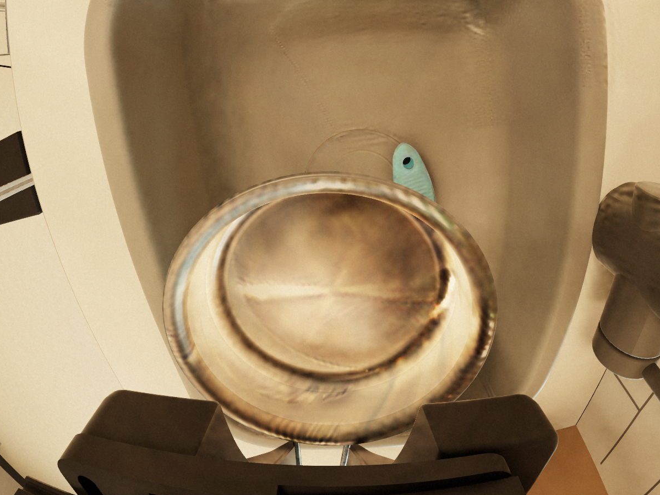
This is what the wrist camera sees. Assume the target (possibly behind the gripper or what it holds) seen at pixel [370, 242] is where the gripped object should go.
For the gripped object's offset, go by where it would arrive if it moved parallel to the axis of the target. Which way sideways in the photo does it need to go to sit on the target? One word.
right

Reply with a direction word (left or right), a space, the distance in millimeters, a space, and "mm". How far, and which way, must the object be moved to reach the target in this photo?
right 14.1 mm

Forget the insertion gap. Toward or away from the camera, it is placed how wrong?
Too far away from the camera

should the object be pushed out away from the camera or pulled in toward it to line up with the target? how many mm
pulled in toward the camera, 18.8 mm

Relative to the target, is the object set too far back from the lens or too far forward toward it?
Too far back from the lens, 18.8 mm.
